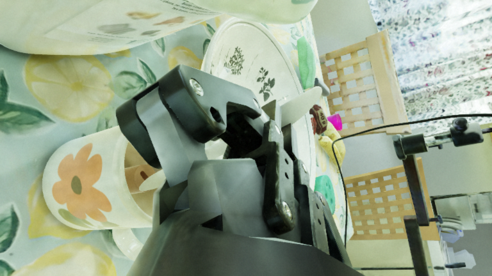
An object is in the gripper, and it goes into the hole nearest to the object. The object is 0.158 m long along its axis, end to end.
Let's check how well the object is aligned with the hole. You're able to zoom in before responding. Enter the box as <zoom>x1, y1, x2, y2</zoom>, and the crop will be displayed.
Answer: <zoom>80, 140, 180, 240</zoom>
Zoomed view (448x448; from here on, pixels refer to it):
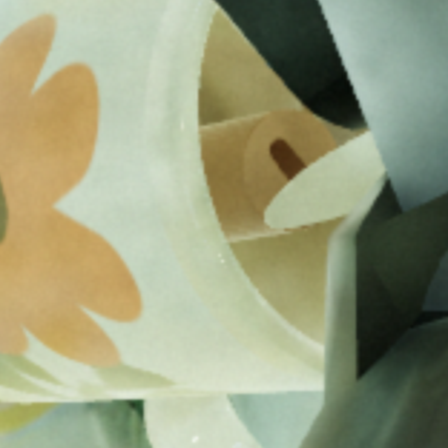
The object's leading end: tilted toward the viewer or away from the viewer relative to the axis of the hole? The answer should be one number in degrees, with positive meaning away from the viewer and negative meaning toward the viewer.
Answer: -4
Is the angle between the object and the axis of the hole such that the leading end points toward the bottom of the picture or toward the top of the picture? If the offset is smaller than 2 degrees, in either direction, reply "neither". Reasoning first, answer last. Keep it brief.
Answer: Leading end at (267, 221)
20 mm back along its center line: (347, 180)
If it were straight, that would be at (346, 208)
The difference has a component of 27.5 px toward the top of the picture
At about 5.96 px/mm, that's 27.5 / 5.96 = 4.6 mm
Its tail end leans asin(4.6 / 20) = 13° that way, so its leading end points toward the bottom of the picture
Answer: down
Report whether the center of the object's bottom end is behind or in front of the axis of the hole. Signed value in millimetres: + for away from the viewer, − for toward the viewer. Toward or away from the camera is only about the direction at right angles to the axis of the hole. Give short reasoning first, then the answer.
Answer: Leading end at (267, 221), hole at (294, 169)
Gap along the axis ≈ 10.2 mm
Pushed straight in, it lands at (229, 227)
Its miss has a component of 72.9 px toward the viewer
Scale that way ≈ 4.5 px/mm
Offset = 72.9 / 4.5 = 16.2 mm
Answer: -16.2
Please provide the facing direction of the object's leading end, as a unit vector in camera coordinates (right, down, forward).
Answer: [-0.81, 0.42, 0.41]
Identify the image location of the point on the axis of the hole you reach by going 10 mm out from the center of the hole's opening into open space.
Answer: (330, 162)
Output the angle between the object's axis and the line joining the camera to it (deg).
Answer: 45 degrees
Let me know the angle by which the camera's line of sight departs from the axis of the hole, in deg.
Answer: 41 degrees
